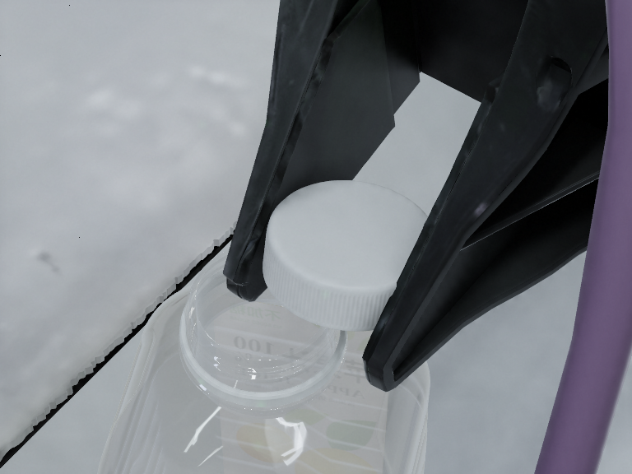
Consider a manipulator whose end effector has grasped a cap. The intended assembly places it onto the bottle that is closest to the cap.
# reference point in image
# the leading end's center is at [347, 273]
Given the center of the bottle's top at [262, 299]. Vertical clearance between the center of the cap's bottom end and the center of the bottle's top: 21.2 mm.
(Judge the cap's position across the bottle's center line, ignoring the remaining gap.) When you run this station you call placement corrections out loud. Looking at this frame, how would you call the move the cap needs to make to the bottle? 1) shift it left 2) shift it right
1

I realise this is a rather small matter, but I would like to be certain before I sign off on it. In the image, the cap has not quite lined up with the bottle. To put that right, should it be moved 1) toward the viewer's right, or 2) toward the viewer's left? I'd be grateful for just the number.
2

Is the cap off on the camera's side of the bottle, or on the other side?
the camera's side

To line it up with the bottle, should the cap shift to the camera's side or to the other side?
the other side

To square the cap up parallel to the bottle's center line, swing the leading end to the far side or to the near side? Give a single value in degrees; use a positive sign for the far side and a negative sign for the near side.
13

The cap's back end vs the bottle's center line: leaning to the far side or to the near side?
far side
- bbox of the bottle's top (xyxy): [189, 241, 334, 360]
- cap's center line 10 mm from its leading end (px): [352, 240]
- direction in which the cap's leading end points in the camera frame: [-0.09, 0.76, 0.65]
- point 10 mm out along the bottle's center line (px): [261, 275]
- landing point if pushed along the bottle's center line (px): [346, 325]
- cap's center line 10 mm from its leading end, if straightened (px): [348, 247]
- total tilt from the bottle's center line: 14 deg
